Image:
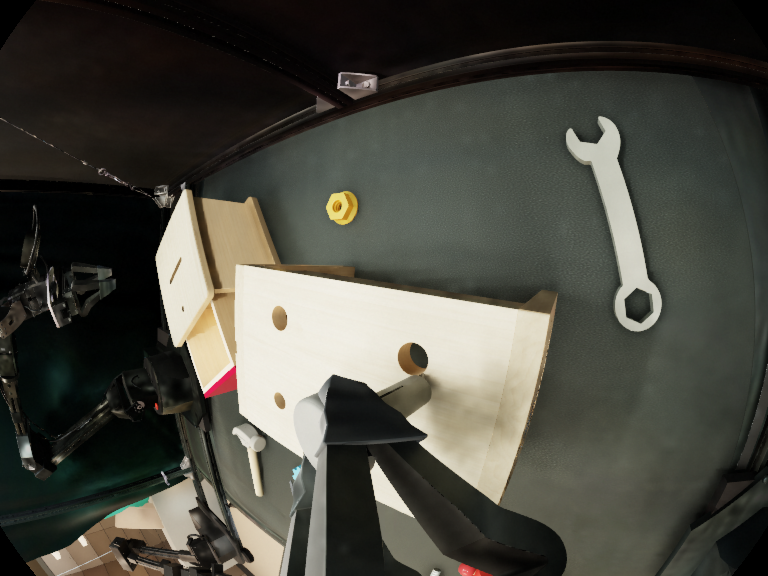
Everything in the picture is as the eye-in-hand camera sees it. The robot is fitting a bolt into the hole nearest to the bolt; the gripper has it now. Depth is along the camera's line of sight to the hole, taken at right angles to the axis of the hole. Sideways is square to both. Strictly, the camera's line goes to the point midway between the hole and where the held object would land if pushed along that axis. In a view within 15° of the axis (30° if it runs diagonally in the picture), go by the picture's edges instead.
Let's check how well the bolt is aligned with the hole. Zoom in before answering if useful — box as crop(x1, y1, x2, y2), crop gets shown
crop(340, 330, 470, 460)
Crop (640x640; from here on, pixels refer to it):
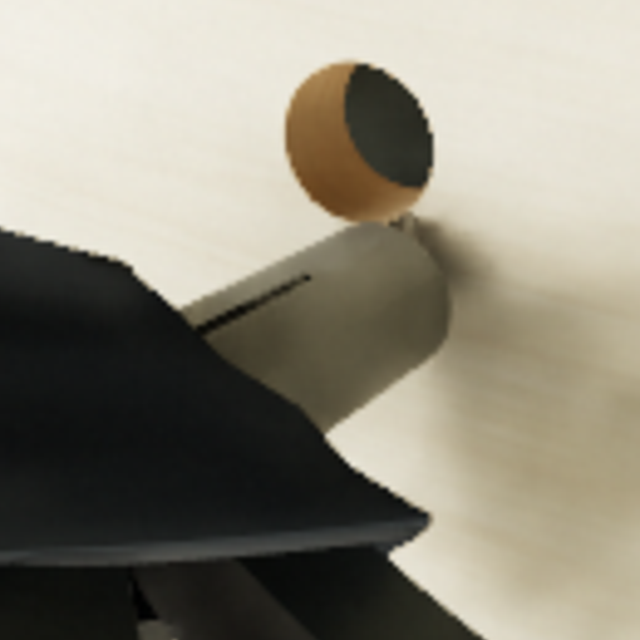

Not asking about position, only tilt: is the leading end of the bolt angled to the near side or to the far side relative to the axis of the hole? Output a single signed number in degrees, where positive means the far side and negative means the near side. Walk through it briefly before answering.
If it were straight, the bolt would be seen about 33° from end-on
It's seen about 45° from end-on
Its back end leans 45 - 33 = 12° to the far side, so its leading end points to the near side
=> -12

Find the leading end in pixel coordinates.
(387, 293)

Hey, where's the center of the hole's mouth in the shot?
(357, 143)

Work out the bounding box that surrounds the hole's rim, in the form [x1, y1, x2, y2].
[284, 61, 433, 224]

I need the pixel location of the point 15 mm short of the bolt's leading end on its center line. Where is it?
(280, 357)

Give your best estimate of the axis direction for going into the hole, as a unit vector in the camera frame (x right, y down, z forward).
[0.54, -0.05, 0.84]

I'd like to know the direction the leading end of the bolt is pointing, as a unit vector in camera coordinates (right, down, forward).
[0.68, -0.13, 0.72]

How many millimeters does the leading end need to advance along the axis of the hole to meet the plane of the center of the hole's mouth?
3.1 mm

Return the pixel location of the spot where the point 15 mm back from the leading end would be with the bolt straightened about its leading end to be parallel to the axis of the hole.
(306, 350)

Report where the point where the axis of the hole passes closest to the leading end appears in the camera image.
(341, 152)

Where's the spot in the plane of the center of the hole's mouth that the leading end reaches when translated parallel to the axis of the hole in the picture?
(402, 282)
